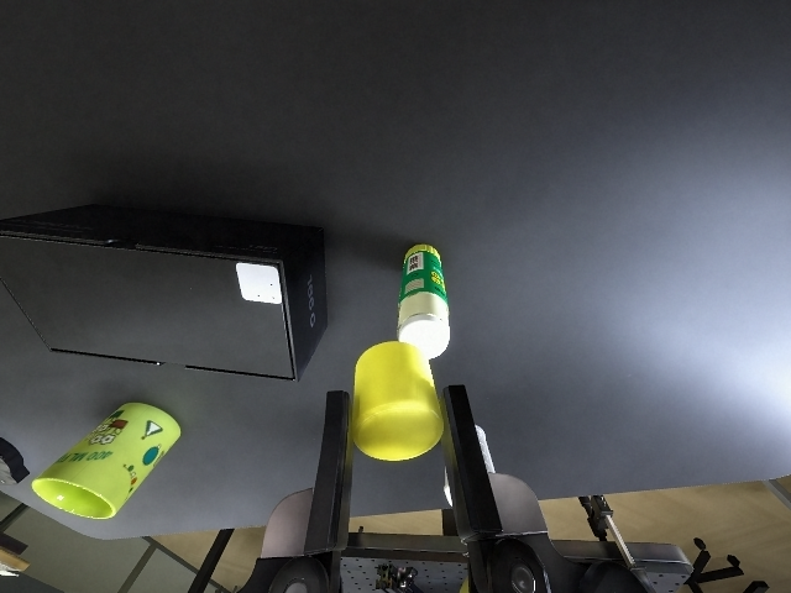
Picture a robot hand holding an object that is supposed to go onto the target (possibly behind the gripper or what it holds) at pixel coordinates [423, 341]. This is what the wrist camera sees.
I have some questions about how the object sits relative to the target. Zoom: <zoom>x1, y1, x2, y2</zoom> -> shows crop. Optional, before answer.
<zoom>280, 270, 480, 470</zoom>
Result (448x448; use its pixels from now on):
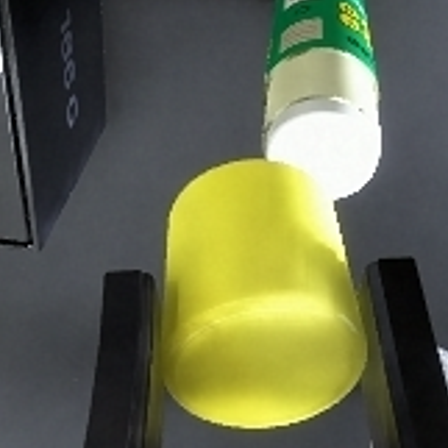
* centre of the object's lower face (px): (252, 224)
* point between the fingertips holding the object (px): (259, 291)
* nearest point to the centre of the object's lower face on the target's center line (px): (322, 238)
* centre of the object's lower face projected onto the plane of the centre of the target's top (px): (262, 146)
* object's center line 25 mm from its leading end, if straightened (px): (237, 344)

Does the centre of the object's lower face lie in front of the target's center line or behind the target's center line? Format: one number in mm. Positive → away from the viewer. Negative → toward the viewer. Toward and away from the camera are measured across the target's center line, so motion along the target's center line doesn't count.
-2.3

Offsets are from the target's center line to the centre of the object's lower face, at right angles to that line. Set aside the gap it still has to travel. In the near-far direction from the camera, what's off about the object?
It's too near the camera.
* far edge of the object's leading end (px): (251, 281)

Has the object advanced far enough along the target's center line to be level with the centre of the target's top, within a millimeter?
no
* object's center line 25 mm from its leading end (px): (263, 345)
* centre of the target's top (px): (321, 159)
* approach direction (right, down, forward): [0.08, -0.48, 0.87]
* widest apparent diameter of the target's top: 114 px
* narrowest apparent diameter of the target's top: 90 px
